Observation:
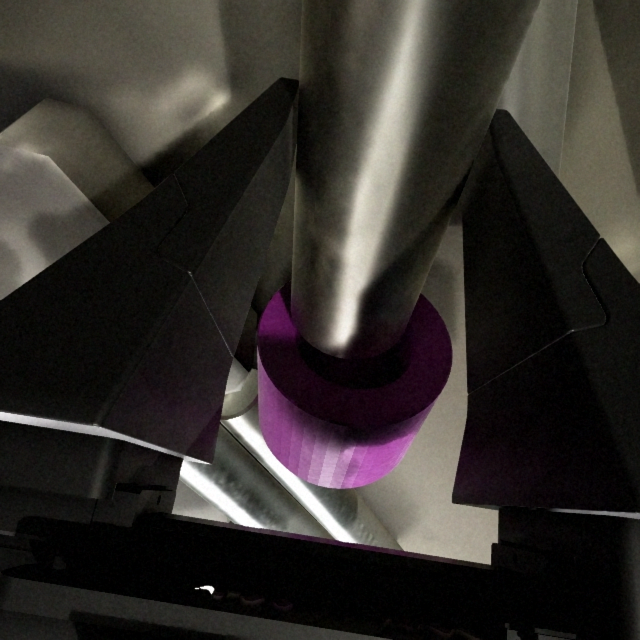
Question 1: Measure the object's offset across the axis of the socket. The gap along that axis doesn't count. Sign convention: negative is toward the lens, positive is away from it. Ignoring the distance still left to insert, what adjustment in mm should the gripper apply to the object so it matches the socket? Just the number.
-6.9
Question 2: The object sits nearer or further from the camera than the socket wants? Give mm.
Further, 6.9 mm.
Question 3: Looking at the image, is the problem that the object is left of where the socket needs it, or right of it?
It's left of it.
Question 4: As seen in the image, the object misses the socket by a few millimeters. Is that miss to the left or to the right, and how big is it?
To the left, 3.6 mm
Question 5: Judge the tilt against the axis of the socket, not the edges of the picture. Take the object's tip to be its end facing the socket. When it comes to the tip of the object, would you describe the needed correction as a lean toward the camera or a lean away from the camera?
Toward
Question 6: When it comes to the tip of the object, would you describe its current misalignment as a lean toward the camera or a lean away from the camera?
Away
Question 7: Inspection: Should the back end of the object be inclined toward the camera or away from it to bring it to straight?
The back end should be inclined 5° away from the camera.
